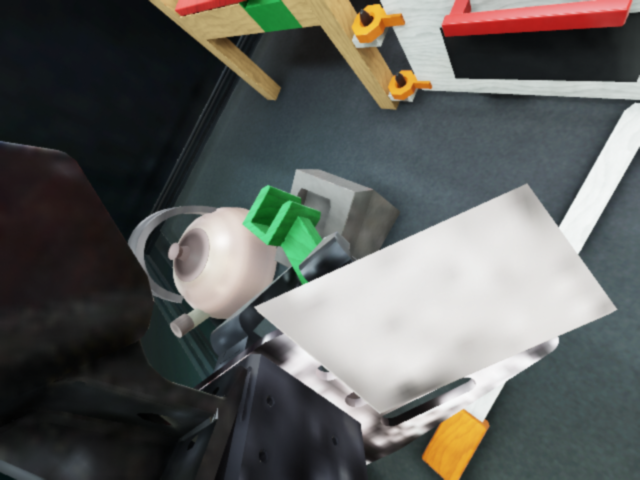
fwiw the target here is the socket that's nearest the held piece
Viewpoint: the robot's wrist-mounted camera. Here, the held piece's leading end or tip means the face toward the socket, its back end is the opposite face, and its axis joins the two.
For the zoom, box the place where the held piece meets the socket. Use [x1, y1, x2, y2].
[230, 160, 360, 290]
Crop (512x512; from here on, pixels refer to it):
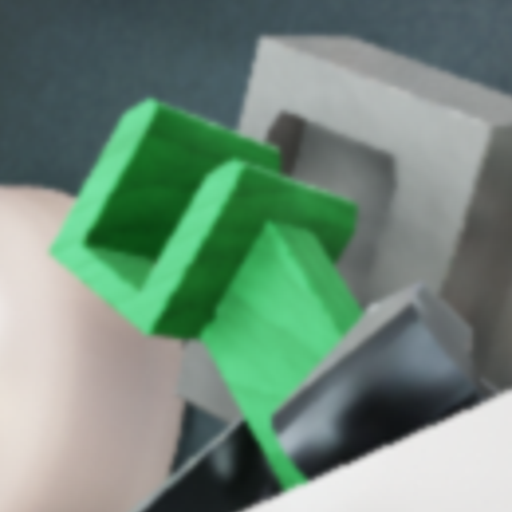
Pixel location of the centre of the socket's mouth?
(313, 219)
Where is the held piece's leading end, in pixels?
(277, 246)
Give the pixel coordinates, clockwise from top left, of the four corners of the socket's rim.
(273, 106), (403, 159), (353, 331), (232, 272)
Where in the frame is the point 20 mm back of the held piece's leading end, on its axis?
(215, 231)
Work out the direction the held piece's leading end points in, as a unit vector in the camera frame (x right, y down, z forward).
[0.45, 0.08, 0.89]
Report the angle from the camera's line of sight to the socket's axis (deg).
33
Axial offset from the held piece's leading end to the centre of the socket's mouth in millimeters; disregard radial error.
15 mm
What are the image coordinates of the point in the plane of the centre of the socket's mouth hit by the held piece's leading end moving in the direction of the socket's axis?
(323, 235)
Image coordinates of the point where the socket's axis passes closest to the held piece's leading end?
(267, 229)
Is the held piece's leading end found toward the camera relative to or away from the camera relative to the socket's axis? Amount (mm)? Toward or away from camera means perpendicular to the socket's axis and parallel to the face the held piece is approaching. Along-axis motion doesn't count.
1 mm toward
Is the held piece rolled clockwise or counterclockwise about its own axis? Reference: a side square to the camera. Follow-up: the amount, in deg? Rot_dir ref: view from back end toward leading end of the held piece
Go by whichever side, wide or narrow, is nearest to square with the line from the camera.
20 deg clockwise
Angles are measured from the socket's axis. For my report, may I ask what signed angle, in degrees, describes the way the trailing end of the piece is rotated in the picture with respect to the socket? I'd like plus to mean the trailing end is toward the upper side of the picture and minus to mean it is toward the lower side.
+14°
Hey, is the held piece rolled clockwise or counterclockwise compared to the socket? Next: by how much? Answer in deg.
10 deg clockwise
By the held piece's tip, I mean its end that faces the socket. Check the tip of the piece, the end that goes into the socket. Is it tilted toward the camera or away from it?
Away from it
